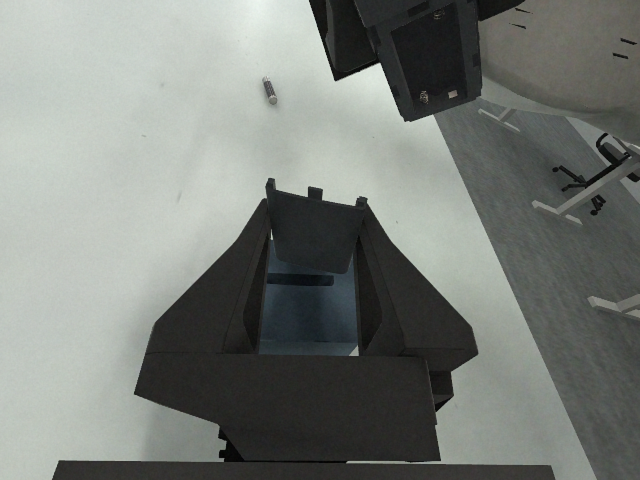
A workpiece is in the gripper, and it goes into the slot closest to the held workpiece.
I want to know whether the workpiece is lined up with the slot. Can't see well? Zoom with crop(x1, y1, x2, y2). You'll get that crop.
crop(240, 160, 390, 310)
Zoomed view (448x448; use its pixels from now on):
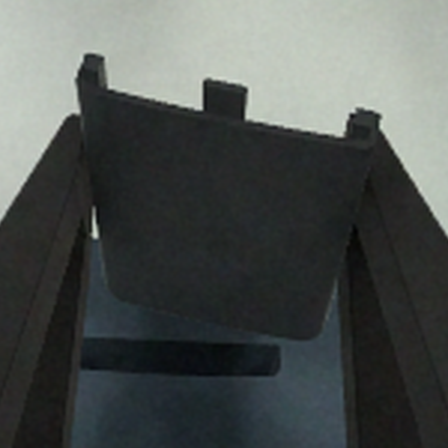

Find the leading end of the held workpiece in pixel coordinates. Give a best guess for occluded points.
(214, 311)

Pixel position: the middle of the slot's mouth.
(176, 357)

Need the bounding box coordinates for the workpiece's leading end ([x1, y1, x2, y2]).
[113, 277, 317, 344]

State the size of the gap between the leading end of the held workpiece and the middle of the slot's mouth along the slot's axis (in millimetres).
15 mm

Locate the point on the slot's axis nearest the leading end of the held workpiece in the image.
(183, 320)

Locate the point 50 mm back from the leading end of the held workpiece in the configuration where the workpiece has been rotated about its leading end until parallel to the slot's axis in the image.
(255, 134)

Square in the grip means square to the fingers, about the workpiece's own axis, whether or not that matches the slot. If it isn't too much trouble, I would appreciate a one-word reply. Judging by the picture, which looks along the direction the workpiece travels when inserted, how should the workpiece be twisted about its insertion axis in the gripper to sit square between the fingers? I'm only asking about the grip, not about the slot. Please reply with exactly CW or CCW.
CCW

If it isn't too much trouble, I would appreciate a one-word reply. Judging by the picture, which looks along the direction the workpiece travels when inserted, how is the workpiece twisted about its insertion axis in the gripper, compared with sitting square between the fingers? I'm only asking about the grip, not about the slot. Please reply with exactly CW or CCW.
CW

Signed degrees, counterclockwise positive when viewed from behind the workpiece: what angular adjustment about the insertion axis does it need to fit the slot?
+13

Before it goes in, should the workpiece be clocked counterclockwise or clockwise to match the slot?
counterclockwise

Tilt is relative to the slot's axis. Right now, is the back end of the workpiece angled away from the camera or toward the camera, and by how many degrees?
Toward the camera, 2 degrees

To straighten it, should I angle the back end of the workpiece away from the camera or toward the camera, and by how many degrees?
Away from the camera, 2 degrees

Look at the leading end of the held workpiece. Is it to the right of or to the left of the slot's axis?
Right

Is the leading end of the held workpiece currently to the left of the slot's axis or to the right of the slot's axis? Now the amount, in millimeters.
Right, 5 mm

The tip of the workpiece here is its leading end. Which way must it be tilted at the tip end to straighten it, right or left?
left

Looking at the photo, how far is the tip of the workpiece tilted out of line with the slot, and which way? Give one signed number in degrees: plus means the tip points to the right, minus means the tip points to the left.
4°

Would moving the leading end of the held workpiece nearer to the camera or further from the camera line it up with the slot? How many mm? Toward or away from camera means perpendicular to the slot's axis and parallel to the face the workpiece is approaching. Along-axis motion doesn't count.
Nearer, 3 mm

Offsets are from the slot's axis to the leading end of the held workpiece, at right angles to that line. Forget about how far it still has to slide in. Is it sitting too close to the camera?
No
